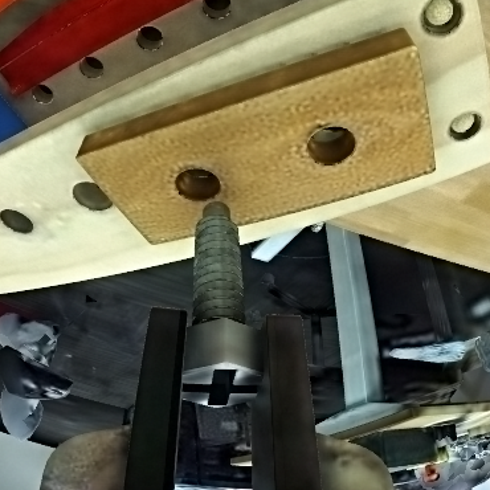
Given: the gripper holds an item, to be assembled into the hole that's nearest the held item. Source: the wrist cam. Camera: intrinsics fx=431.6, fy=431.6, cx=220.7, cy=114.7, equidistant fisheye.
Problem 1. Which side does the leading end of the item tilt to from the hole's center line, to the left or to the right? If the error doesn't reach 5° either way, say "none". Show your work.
Leading end at (216, 211)
50 mm back along its center line: (220, 383)
If it were straight, that would be at (202, 397)
The difference has a component of 15.1 px to the right
At about 5.23 px/mm, that's 15.1 / 5.23 = 2.9 mm
Its back end leans asin(2.9 / 50) = 3° that way, so its leading end points to the left
Answer: none
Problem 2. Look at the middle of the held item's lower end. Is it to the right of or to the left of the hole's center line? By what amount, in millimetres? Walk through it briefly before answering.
Leading end at (216, 211), hole at (197, 185)
Gap along the axis ≈ 4.6 mm
Pushed straight in, it lands at (217, 198)
Its miss has a component of 20.7 px to the right
Scale that way ≈ 3.72 px/mm
Offset = 20.7 / 3.72 = 5.6 mm
Answer: 5.6 mm right
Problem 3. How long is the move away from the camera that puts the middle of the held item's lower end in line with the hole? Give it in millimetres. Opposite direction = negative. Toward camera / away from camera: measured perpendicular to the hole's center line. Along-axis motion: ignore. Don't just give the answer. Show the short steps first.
Leading end at (216, 211), hole at (197, 185)
Gap along the axis ≈ 4.6 mm
Pushed straight in, it lands at (217, 198)
Its miss has a component of 10.5 px further from the camera
Scale that way ≈ 2.46 px/mm
Offset = 10.5 / 2.46 = 4.3 mm
Answer: -4.3
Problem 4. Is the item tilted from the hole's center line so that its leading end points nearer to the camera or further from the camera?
Further
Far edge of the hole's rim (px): (196, 200)
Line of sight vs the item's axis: 41°
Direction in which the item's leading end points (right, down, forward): [-0.02, -0.47, 0.88]
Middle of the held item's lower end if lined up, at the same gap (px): (196, 198)
